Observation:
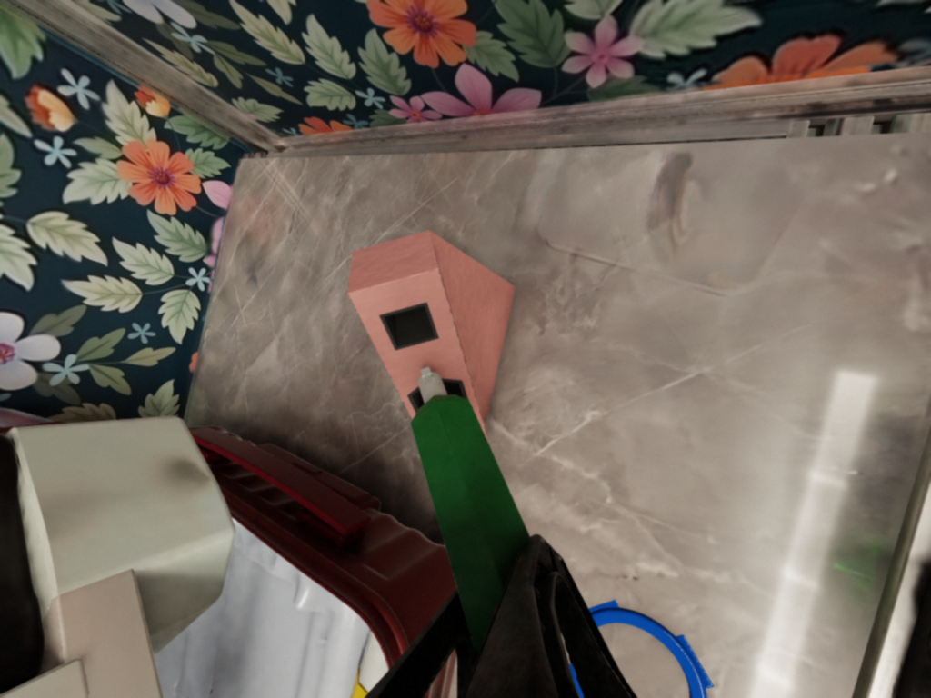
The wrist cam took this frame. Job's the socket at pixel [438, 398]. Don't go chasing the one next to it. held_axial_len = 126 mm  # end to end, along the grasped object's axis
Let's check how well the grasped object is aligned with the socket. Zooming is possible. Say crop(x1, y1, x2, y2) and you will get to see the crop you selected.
crop(250, 240, 640, 630)
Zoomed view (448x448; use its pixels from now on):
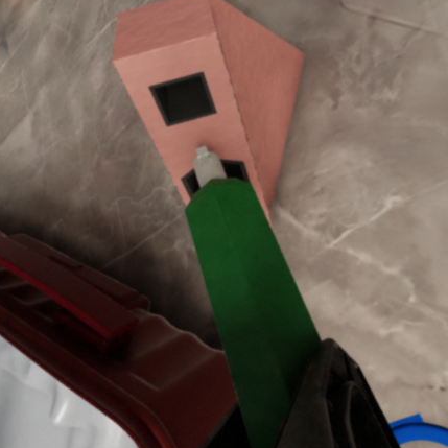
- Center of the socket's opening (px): x=216, y=181
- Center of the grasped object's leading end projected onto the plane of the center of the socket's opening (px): x=203, y=143
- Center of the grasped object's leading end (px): x=205, y=160
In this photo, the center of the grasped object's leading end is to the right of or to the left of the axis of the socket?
Left
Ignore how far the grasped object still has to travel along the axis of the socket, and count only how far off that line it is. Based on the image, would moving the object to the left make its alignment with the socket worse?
Yes
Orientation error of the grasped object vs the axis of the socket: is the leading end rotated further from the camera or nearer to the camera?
Nearer
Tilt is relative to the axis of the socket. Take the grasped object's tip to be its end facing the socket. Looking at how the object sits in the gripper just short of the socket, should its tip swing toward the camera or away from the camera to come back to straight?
Its tip should swing 3° away from the camera.
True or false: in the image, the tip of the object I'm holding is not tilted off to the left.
False
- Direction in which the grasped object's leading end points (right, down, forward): [-0.33, -0.66, 0.68]
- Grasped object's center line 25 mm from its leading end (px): x=221, y=205
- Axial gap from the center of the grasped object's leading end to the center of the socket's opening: 12 mm
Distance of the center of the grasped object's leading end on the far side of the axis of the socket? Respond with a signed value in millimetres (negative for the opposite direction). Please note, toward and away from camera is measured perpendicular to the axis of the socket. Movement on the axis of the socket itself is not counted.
-29
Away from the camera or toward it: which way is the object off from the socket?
toward
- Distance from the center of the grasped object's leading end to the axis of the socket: 29 mm
